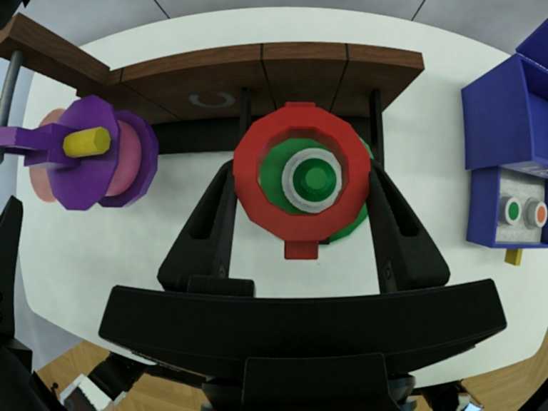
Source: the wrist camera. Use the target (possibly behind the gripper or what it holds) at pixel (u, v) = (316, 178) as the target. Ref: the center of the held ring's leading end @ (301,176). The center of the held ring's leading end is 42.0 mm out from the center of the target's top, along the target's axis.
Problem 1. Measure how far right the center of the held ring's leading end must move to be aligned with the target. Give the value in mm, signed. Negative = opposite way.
10.4

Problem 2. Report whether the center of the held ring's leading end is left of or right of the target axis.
left

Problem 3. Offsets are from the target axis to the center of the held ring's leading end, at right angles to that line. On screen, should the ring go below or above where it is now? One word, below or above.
above
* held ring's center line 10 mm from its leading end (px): (302,171)
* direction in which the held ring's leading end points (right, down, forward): [0.04, 0.13, 0.99]
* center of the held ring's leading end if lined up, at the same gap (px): (322,172)
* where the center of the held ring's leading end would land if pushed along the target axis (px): (300,181)
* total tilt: 11 degrees
